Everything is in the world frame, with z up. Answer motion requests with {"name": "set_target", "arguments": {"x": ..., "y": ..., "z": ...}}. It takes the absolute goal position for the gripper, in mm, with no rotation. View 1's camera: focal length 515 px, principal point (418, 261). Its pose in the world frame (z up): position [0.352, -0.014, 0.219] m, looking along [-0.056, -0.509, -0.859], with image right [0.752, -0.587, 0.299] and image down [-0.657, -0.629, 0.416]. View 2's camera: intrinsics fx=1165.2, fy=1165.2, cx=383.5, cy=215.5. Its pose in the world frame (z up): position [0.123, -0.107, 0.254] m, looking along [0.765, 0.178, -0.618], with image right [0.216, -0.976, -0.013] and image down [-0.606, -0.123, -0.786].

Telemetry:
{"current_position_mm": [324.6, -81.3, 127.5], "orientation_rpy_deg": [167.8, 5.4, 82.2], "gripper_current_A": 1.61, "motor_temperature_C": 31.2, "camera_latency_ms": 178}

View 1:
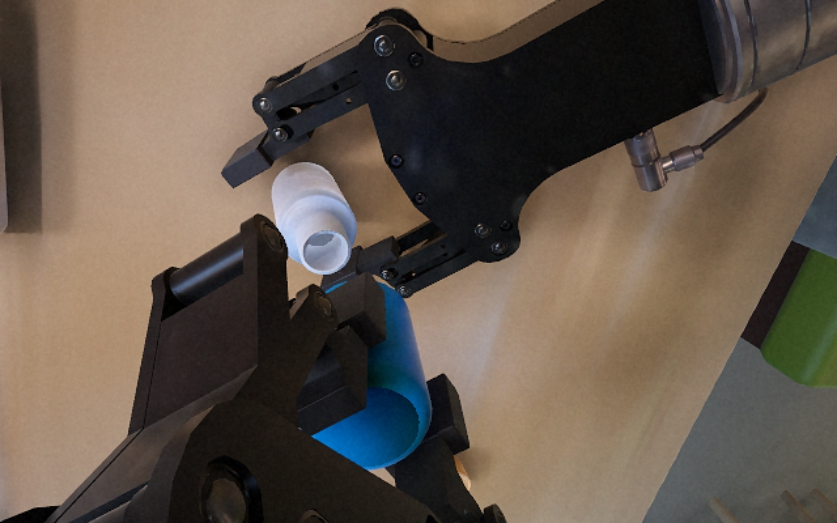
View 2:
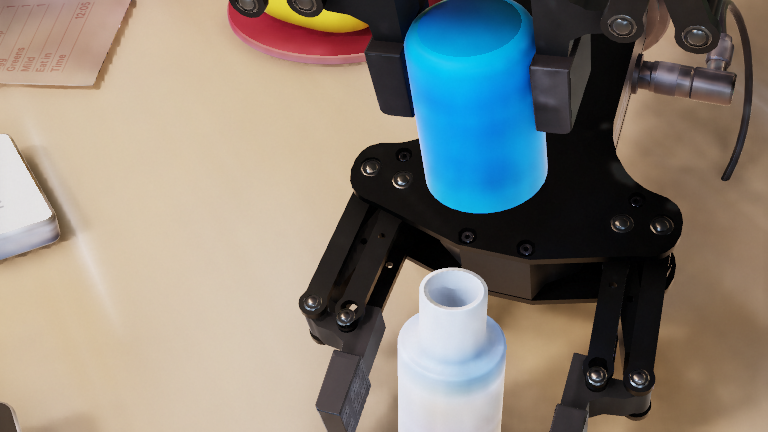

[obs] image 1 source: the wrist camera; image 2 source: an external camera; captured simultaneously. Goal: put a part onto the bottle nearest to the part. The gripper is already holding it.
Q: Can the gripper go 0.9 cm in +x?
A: {"name": "set_target", "arguments": {"x": 333.6, "y": -81.3, "z": 127.5}}

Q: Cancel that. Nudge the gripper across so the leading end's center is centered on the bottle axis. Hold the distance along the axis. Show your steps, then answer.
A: Now at [324.6, -81.3, 127.5]
Move by [0.7, 6.3, 0.0]
x: 324.6 + 0.7 = 325.3
y: -81.3 + 6.3 = -75.0
z: 127.5 + 0.0 = 127.5
Answer: {"name": "set_target", "arguments": {"x": 325.3, "y": -75.0, "z": 127.5}}
